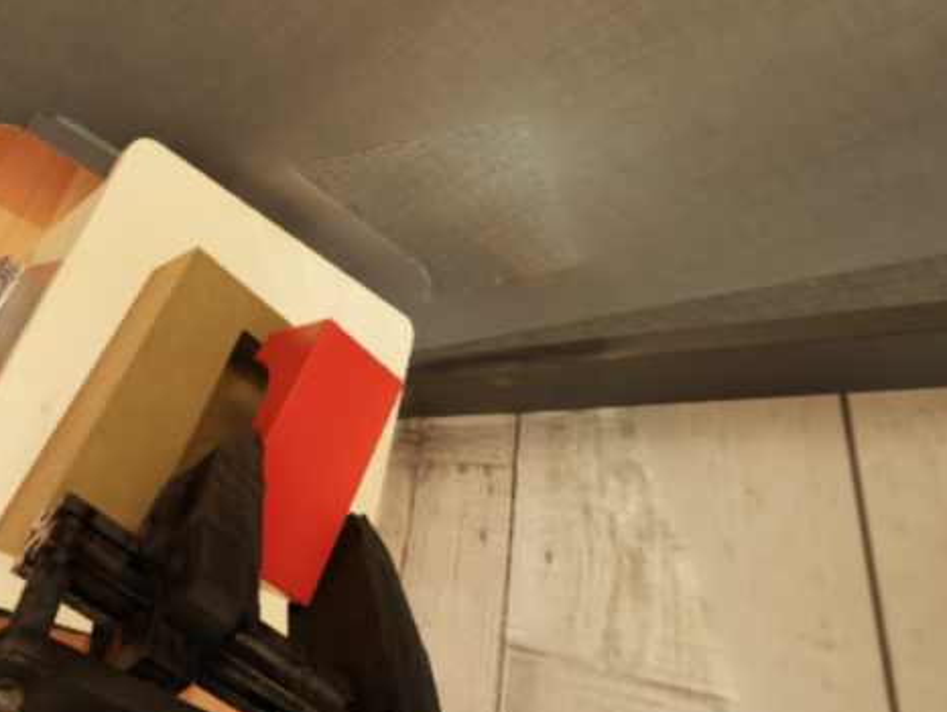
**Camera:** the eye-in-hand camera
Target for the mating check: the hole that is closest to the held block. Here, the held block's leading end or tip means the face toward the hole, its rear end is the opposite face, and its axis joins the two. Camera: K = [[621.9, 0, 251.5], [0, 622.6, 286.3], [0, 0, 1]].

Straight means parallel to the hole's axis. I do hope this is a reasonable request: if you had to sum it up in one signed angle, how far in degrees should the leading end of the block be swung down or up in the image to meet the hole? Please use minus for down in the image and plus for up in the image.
-2.3°
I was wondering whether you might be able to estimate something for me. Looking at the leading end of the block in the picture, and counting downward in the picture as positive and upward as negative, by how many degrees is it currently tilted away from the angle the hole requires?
-2.3°
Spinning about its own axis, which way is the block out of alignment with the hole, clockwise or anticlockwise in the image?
It's out clockwise.
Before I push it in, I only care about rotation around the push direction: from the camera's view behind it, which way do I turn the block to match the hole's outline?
Counterclockwise
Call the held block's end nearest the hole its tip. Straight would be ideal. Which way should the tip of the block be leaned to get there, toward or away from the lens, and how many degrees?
Toward the lens, 6.2°
